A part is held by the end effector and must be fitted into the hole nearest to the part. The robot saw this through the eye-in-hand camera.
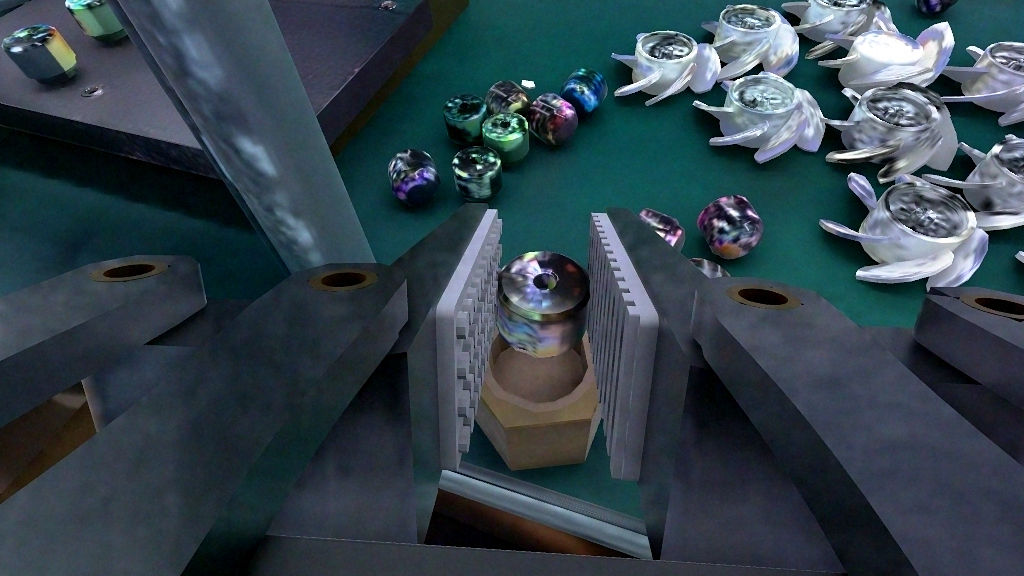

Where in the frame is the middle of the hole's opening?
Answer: (538, 357)
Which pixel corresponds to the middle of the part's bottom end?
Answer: (540, 334)
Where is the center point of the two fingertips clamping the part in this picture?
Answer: (544, 265)
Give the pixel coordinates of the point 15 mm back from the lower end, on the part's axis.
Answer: (544, 287)
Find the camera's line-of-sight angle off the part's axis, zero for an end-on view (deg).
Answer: 38.0 degrees
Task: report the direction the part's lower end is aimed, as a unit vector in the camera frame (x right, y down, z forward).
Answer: [-0.01, 0.68, 0.73]
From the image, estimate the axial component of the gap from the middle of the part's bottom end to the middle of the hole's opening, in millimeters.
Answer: 19.6 mm
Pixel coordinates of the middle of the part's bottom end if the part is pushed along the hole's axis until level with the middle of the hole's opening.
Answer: (540, 375)
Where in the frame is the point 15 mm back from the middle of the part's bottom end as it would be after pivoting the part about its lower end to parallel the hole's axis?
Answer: (539, 293)
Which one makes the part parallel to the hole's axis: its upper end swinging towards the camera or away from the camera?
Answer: towards
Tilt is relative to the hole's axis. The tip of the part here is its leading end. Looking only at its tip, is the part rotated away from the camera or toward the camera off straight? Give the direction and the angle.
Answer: Toward the camera, 6.3°
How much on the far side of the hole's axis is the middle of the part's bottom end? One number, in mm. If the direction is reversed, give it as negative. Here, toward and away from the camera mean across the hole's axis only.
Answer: -5.2
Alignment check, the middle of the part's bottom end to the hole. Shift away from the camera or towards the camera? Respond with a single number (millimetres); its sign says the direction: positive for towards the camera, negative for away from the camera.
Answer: -5.2
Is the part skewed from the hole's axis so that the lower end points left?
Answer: yes
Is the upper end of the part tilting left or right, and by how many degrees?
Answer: Right, 3.8 degrees
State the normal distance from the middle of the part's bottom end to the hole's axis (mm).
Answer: 5.3 mm
